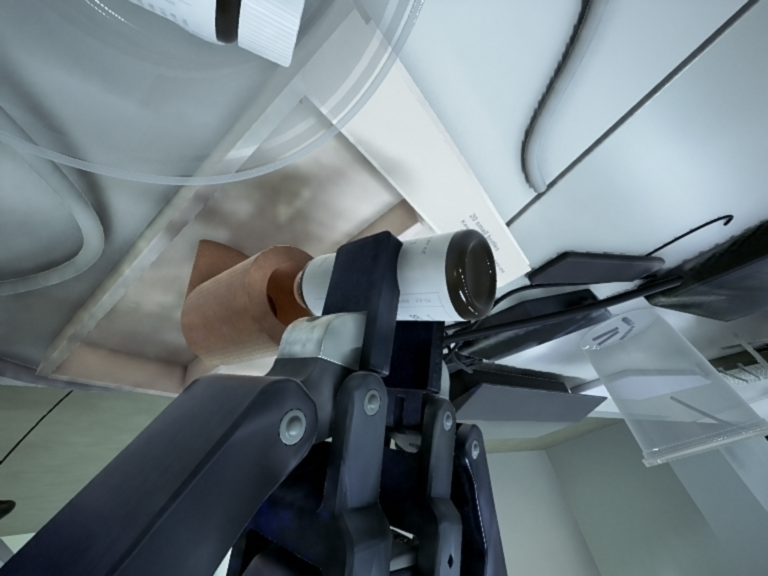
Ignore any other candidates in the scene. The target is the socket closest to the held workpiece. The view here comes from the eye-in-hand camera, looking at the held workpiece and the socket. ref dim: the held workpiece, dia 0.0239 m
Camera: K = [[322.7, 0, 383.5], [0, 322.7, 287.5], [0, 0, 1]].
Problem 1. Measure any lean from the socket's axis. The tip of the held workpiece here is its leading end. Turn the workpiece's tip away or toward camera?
toward

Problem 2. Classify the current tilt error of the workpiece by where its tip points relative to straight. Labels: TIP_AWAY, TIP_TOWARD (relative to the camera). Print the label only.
TIP_AWAY

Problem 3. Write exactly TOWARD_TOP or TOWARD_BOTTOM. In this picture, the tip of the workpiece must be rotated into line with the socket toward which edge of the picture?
TOWARD_BOTTOM

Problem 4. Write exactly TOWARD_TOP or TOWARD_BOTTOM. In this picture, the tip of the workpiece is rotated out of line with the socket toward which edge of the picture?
TOWARD_TOP

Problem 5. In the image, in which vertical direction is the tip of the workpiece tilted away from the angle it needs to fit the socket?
Up

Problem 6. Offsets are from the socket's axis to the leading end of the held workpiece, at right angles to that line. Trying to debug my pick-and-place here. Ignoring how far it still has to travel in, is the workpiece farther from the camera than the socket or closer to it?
Closer

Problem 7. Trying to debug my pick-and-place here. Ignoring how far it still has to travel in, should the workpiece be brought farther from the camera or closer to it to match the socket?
Farther
